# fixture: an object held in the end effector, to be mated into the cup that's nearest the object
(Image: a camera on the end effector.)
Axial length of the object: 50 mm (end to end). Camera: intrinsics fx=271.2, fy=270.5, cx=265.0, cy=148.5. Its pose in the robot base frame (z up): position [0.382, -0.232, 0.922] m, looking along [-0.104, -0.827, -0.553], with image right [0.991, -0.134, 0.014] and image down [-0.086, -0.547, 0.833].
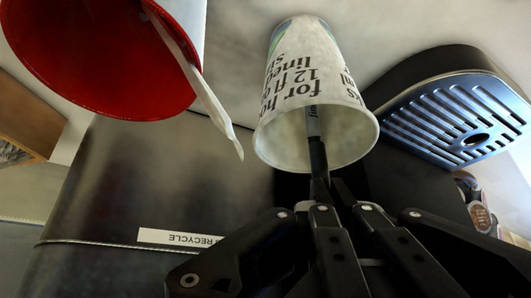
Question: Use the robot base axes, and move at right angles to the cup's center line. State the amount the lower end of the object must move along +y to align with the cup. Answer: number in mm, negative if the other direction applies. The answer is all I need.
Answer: 0.5
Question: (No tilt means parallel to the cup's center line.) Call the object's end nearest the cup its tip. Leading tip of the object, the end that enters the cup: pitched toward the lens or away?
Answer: Away
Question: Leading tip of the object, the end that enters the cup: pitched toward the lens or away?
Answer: Away
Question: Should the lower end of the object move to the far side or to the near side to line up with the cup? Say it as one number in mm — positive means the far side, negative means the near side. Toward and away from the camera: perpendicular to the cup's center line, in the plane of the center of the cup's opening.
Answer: -0.6
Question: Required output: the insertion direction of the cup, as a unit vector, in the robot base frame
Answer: [0.00, 0.00, -1.00]
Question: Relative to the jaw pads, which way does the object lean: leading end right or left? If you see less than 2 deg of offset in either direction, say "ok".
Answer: ok
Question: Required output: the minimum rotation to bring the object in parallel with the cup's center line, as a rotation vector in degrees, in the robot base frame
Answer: [8, 1, 0]
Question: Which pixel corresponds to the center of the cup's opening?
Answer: (314, 144)
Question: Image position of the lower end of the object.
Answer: (316, 146)
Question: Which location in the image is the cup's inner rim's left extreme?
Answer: (257, 152)
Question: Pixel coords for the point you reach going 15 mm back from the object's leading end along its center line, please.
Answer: (318, 162)
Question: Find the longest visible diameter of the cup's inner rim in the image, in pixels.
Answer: 119
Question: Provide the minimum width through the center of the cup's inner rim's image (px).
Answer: 66
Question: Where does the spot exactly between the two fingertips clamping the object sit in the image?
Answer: (323, 193)
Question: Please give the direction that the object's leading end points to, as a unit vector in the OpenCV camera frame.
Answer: [0.02, -0.75, 0.66]
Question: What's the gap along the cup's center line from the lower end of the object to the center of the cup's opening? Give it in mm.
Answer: 1.5 mm
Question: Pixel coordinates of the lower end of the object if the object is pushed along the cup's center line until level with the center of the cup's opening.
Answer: (316, 144)
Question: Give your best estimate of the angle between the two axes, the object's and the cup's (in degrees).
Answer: 8
